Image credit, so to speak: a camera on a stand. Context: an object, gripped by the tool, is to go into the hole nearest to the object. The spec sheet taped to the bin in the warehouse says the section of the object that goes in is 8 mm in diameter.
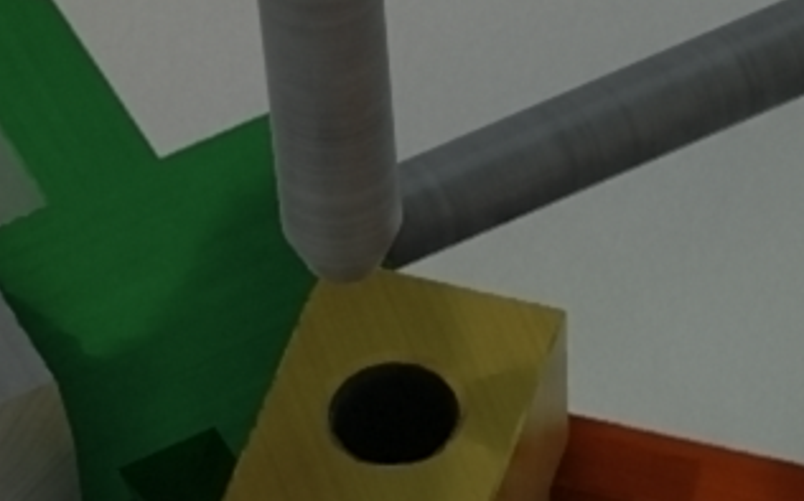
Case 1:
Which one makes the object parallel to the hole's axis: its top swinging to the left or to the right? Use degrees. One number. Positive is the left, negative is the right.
-2

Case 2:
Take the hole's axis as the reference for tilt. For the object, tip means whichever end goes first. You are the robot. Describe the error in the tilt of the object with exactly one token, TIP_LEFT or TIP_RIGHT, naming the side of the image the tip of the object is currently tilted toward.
TIP_RIGHT

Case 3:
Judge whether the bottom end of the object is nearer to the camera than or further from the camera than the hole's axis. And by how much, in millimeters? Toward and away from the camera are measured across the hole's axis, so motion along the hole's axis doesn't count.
1.7 mm further

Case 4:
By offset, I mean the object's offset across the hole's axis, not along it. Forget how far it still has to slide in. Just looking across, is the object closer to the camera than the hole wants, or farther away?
farther away

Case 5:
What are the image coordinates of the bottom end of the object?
(345, 257)

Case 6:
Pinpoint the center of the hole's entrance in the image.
(392, 409)

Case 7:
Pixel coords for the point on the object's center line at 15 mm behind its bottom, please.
(330, 107)

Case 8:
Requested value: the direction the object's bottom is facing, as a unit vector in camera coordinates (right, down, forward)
[0.06, 0.56, 0.82]

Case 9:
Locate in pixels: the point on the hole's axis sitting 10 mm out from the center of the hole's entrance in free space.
(389, 319)

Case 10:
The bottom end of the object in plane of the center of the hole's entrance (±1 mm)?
no

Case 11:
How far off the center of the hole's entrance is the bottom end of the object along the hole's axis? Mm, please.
14.8 mm

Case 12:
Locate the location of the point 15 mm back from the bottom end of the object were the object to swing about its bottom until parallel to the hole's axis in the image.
(337, 109)

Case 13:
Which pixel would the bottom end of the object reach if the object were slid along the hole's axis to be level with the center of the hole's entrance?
(352, 392)
